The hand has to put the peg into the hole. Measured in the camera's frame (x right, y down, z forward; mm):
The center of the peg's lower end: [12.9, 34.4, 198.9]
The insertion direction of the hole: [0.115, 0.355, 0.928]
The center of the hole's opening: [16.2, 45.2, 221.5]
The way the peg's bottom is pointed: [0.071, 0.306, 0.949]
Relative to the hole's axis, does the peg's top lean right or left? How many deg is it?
right, 2.5°

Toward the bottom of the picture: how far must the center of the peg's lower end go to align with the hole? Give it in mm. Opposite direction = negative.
2

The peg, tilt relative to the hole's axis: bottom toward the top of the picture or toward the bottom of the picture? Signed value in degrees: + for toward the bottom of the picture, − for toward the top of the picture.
-3.0
